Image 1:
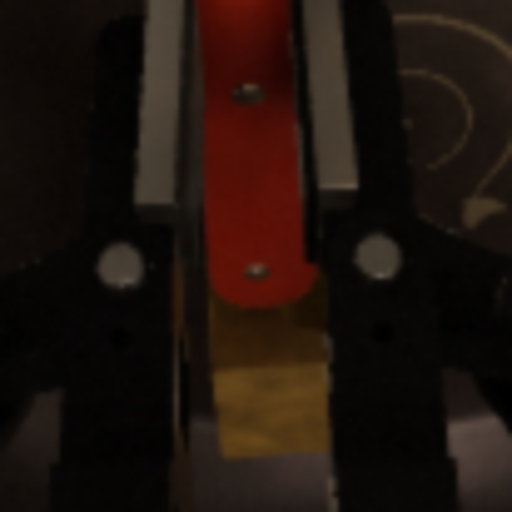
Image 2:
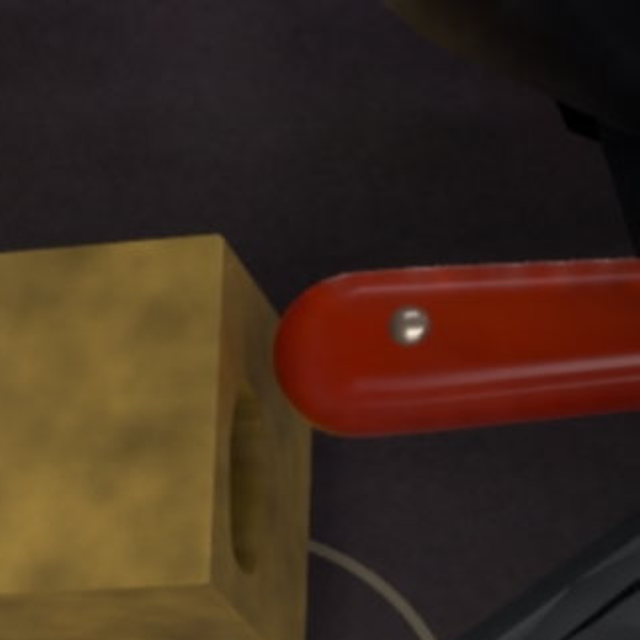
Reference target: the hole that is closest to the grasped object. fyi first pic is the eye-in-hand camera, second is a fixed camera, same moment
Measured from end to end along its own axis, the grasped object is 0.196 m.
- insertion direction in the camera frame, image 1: [0.01, 0.61, 0.79]
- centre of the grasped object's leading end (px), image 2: [274, 360]
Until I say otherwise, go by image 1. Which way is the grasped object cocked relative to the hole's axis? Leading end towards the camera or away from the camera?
towards
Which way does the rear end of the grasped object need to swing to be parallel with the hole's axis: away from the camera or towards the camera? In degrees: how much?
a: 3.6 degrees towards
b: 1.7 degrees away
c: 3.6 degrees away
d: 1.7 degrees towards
d
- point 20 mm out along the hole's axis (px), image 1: [345, 246]
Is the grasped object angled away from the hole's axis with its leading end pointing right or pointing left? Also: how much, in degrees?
right, 1.2 degrees
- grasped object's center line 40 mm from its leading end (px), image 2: [622, 333]
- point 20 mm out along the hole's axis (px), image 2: [417, 466]
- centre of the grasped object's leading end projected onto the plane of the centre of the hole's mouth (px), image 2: [251, 362]
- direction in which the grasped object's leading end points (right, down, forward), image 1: [0.03, 0.63, 0.77]
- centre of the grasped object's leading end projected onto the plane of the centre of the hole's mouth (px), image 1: [265, 301]
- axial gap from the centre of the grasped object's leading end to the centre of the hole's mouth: 2.7 mm
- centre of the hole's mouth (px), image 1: [340, 297]
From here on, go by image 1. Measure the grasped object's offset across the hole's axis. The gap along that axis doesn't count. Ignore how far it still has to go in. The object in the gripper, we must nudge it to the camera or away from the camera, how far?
Away from the camera, 1.1 mm.
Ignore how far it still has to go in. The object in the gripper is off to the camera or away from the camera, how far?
To the camera, 1.1 mm.
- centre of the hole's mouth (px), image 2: [246, 476]
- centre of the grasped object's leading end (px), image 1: [264, 294]
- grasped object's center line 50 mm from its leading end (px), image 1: [253, 138]
